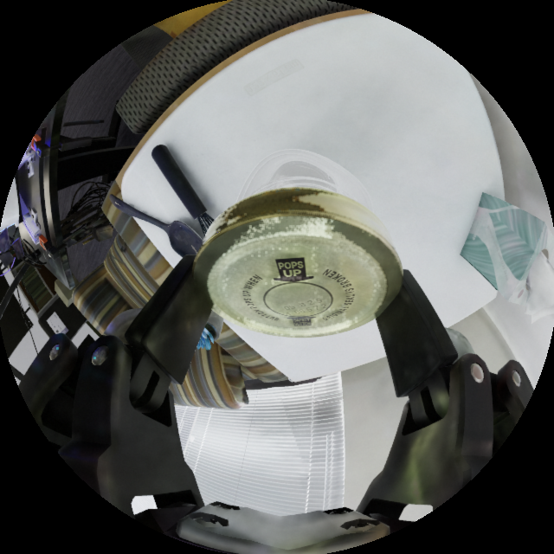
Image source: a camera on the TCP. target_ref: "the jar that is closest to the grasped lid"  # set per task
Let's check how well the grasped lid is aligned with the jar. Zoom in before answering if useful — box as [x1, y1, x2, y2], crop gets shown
[160, 110, 430, 380]
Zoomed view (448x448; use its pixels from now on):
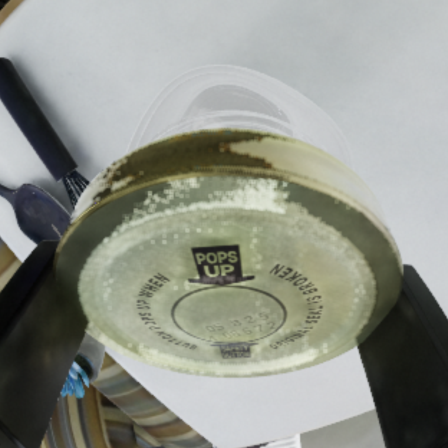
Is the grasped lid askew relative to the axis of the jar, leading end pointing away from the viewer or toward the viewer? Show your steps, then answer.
If it were straight, the grasped lid would be seen about 33° from end-on
It's seen about 53° from end-on
Its back end leans 53 - 33 = 20° away from the viewer, so its leading end points toward the viewer
=> toward
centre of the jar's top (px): (234, 245)
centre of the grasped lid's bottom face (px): (228, 275)
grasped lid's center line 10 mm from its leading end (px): (227, 317)
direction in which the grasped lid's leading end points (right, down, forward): [0.08, -0.80, 0.60]
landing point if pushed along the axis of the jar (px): (229, 245)
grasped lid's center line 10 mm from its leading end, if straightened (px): (226, 306)
